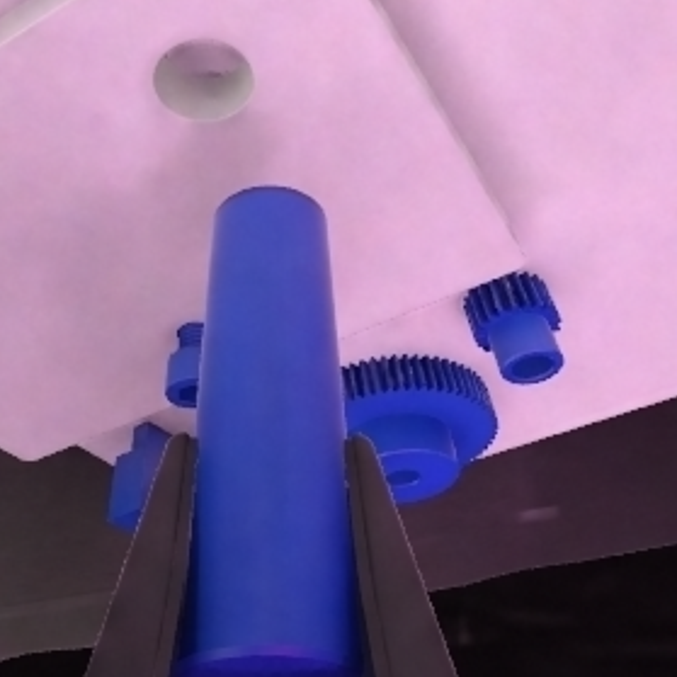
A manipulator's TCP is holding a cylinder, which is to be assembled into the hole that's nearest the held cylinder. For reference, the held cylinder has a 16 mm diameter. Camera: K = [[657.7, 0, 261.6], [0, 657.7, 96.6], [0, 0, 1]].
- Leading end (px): (269, 223)
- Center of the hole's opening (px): (203, 83)
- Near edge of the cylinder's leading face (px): (271, 182)
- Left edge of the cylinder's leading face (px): (213, 222)
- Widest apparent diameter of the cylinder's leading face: 114 px
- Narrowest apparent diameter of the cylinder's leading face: 77 px
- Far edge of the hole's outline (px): (205, 121)
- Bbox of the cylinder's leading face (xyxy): [213, 182, 326, 259]
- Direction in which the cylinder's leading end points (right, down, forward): [0.01, -0.61, 0.79]
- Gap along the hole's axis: 28.7 mm

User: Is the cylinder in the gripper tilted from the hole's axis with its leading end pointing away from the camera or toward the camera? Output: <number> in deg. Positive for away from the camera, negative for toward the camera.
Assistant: -1.0

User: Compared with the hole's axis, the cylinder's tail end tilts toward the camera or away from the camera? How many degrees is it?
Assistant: 1.0° away

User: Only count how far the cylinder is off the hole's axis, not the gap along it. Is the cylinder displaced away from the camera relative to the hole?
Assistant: Yes

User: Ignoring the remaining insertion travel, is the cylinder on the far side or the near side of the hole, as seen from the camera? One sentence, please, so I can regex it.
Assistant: It is on the far side.

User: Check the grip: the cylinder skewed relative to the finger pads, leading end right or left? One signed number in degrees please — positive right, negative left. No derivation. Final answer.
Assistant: +0.1
